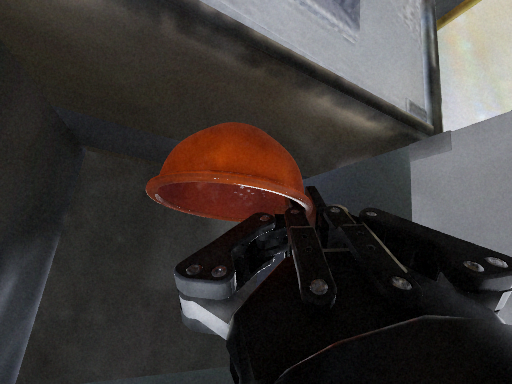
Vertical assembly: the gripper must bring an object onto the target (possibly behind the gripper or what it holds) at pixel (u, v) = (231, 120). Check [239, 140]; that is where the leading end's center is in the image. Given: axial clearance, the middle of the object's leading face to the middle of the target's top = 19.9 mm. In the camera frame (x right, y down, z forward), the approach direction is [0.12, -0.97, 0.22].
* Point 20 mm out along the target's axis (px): [227, 142]
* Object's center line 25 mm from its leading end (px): [235, 170]
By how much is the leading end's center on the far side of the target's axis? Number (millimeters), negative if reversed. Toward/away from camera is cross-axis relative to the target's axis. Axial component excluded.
-8.3
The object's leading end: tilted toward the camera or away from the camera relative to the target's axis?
Away
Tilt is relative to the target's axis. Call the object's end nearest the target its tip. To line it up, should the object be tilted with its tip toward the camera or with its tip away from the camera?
Tilt it 5° with its tip toward the camera.
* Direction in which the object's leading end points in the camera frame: [0.09, -0.95, 0.30]
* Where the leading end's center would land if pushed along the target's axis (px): [243, 117]
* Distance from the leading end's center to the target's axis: 12.3 mm
